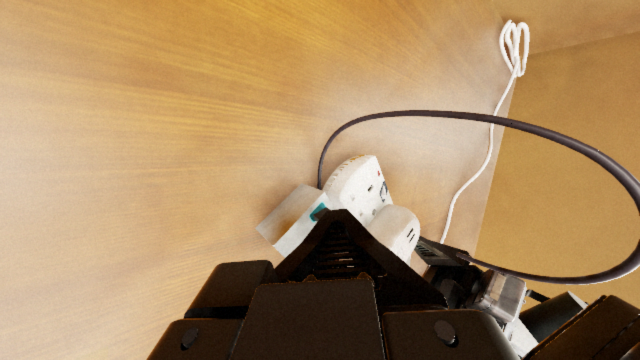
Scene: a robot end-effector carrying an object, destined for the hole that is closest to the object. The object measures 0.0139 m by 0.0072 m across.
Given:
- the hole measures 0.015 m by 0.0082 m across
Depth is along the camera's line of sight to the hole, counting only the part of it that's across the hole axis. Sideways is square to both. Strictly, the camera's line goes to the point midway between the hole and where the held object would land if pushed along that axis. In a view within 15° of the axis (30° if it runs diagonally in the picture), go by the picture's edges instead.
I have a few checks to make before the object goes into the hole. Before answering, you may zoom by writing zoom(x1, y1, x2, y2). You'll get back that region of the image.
zoom(260, 170, 360, 270)
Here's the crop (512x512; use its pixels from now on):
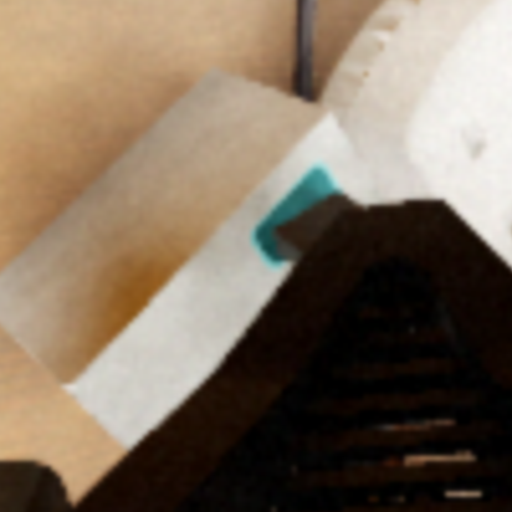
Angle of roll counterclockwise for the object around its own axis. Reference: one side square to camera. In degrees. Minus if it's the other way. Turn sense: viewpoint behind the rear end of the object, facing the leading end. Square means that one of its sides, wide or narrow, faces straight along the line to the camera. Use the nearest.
-32
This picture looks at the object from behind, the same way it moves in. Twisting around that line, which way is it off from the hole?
Clockwise.
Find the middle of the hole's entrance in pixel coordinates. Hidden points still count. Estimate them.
(297, 215)
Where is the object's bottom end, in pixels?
(308, 221)
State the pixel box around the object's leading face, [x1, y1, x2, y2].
[271, 189, 344, 254]
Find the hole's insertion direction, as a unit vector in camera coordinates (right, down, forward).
[-0.62, -0.19, 0.76]
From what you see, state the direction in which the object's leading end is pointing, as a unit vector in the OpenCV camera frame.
[-0.58, -0.27, 0.77]
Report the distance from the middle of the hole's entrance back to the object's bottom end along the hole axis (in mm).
4.9 mm
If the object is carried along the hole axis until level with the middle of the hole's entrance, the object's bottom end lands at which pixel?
(287, 211)
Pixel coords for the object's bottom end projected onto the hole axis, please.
(318, 225)
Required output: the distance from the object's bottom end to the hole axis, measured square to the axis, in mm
2.2 mm
